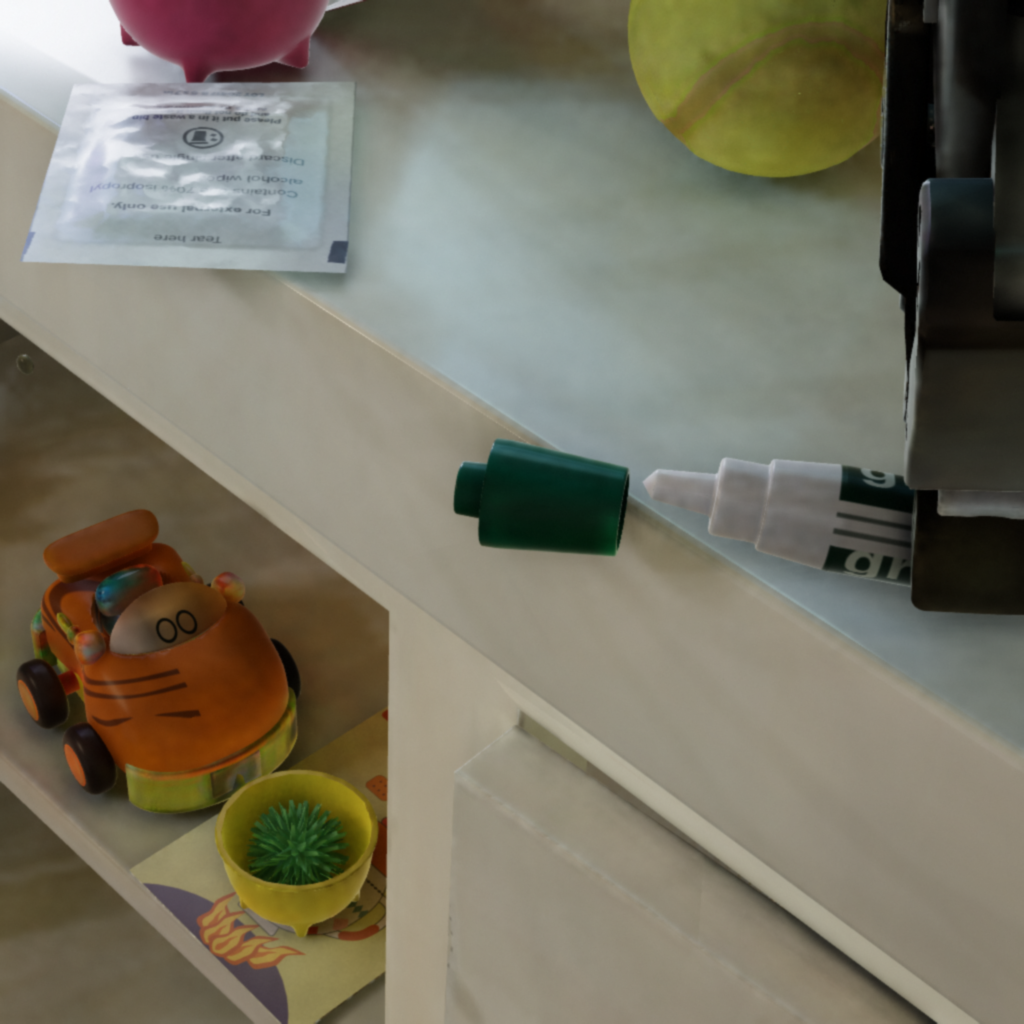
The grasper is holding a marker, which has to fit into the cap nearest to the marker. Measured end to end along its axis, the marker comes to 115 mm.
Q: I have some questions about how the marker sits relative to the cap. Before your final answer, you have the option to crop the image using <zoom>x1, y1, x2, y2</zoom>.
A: <zoom>570, 280, 840, 550</zoom>
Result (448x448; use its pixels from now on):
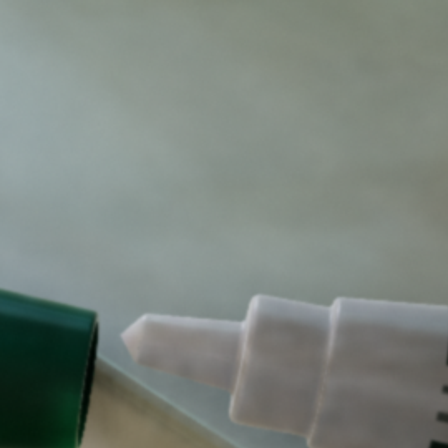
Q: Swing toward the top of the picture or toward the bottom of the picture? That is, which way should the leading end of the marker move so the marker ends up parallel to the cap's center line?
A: down
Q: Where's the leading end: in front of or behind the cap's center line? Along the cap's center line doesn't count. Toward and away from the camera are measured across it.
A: in front
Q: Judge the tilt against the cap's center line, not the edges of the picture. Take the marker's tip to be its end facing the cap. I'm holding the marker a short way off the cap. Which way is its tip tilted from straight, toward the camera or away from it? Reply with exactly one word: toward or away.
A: toward
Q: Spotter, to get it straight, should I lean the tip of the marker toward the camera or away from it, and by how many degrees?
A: Away from the camera, 4°
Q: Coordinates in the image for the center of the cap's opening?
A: x=87, y=385
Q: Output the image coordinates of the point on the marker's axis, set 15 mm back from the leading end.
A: x=270, y=363
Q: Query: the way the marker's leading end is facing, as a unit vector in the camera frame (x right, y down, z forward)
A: [-0.98, -0.19, 0.06]
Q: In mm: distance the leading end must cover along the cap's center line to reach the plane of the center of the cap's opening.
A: 3 mm
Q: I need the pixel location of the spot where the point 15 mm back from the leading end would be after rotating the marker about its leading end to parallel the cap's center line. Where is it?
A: x=271, y=357
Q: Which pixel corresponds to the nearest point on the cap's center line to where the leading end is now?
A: x=116, y=389
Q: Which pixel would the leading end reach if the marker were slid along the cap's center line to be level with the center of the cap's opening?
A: x=90, y=330
